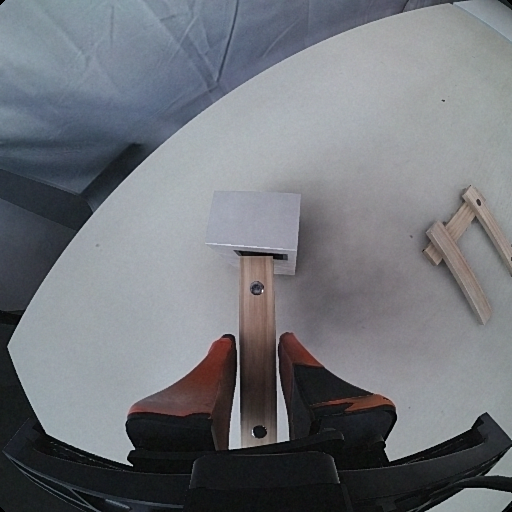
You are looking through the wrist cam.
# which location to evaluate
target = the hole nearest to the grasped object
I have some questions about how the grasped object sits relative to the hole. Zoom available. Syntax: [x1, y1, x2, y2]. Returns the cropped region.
[200, 200, 370, 370]
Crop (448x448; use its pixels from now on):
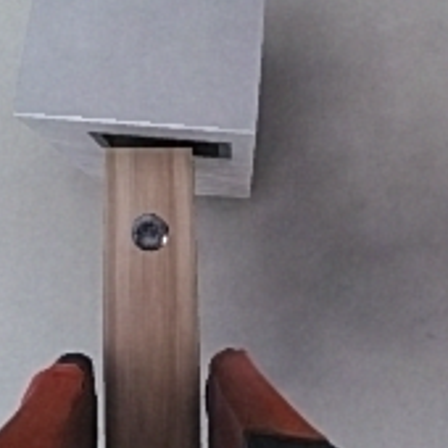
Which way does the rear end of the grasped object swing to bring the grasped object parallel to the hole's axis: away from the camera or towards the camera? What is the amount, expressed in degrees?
Away, 9°
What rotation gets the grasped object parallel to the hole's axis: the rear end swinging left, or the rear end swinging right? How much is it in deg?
Left, 7°
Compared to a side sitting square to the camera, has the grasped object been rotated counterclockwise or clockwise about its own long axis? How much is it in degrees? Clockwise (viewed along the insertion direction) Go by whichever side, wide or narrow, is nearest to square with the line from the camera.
Clockwise, 3°
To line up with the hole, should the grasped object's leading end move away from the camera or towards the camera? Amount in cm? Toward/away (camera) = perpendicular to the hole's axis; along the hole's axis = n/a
Hard to tell from this view: somewhere between 0.2 cm towards and 0.9 cm away. I'd look again from closer, or from another side.
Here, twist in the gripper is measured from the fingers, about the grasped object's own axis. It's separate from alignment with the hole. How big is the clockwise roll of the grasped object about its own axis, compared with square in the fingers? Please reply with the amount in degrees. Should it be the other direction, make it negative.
2
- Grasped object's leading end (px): (148,153)
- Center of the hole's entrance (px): (162,145)
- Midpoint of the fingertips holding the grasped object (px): (152,393)
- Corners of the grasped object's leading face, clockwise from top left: (104,146), (192,146), (189,159), (105,159)
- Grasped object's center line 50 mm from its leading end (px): (152,397)
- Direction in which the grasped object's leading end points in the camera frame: [-0.01, -0.93, 0.36]
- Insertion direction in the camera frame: [0.11, -0.97, 0.21]
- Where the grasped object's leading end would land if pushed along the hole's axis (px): (149,144)
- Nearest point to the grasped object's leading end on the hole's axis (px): (161,154)
